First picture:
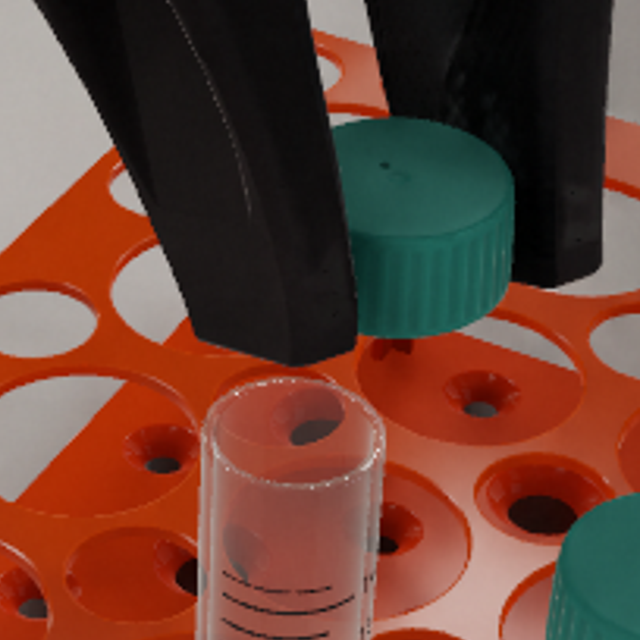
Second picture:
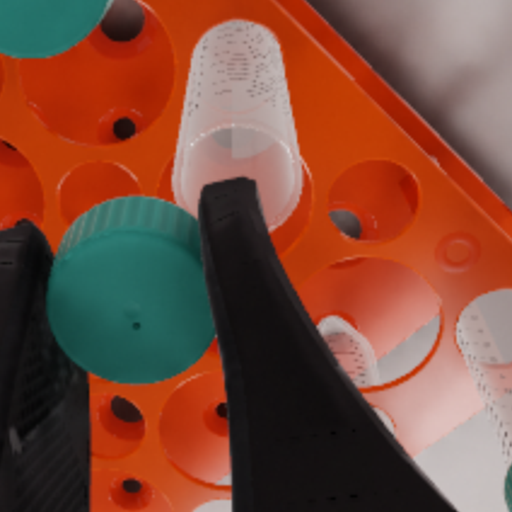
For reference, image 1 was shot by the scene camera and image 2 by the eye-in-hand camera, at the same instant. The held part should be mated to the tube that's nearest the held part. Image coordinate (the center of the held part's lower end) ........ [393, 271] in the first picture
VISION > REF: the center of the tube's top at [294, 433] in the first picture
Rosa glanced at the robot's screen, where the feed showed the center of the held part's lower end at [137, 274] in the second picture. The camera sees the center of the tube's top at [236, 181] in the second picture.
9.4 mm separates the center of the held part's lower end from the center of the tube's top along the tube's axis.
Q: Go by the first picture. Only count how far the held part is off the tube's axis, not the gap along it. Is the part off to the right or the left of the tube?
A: It's off to the right.

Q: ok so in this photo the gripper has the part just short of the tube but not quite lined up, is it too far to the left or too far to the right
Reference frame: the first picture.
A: too far to the right

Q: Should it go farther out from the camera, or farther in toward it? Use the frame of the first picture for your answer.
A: Farther in toward the camera, 13.0 mm.

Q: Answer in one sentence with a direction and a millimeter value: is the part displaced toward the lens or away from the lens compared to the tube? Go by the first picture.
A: It is displaced 13.0 mm away from the lens.

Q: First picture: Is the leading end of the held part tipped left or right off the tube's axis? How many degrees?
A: 1° right

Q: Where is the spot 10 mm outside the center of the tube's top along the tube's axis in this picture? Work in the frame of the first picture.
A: [298, 344]

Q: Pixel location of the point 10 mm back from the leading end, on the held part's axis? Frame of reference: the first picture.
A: [398, 180]

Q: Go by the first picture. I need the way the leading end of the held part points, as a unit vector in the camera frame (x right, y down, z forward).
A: [-0.01, 0.83, 0.55]

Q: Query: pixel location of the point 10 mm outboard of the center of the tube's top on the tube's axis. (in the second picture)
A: [237, 208]

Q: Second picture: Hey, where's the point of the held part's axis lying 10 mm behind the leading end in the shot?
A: [132, 309]

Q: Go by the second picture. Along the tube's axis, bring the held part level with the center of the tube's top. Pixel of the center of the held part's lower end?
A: [143, 246]

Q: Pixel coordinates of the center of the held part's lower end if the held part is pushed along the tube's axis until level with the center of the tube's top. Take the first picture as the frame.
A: [387, 351]

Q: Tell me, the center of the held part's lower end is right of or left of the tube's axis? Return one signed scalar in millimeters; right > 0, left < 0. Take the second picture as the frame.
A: -11.3
